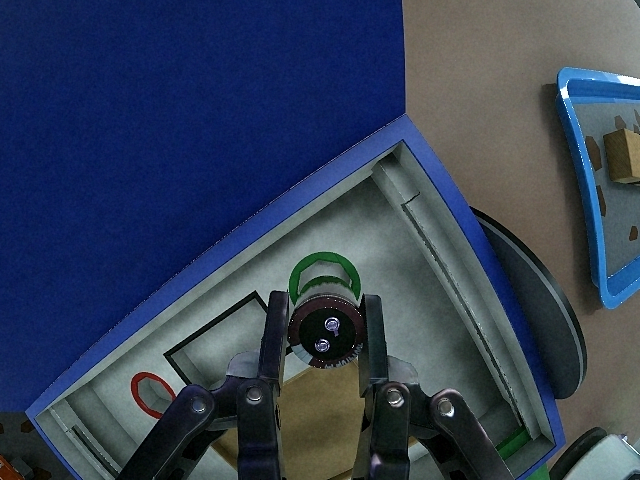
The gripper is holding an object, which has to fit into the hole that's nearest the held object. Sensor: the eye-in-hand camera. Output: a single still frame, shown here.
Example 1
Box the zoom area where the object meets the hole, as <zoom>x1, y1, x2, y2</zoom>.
<zoom>260, 220, 410, 370</zoom>
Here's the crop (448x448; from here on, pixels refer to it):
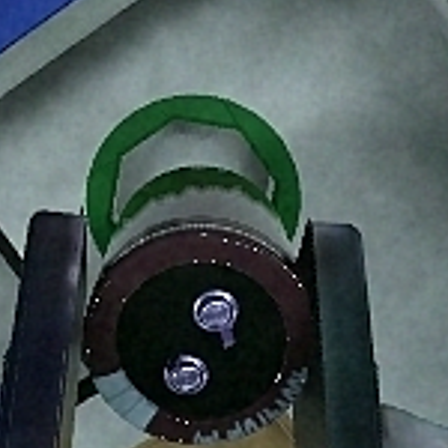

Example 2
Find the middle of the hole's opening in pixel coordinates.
[193, 202]

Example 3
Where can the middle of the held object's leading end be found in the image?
[199, 247]

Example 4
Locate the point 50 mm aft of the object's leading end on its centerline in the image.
[200, 356]

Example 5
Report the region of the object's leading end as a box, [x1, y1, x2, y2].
[114, 164, 284, 326]

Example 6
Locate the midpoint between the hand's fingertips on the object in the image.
[201, 260]

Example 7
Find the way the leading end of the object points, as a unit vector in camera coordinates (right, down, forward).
[0.02, -0.06, 1.00]

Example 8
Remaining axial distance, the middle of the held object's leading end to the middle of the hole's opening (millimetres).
Can't tell exactly when looking along the axis: probably 10 to 28 mm. A look from the side would settle it.

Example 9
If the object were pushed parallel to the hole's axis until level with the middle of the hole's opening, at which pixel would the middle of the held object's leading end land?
[196, 221]

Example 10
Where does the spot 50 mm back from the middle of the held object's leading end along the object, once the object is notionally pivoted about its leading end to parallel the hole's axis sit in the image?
[210, 342]

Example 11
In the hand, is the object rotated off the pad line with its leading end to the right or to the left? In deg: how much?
right, 1 degree

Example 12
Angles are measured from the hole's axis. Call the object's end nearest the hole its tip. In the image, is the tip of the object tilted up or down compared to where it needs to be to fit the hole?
up

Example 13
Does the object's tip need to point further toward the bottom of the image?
Yes

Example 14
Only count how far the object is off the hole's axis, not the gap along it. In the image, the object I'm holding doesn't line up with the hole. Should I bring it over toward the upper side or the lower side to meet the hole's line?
upper

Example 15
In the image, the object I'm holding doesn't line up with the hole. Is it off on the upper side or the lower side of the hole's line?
lower

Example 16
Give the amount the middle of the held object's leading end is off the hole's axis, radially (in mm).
4.0 mm
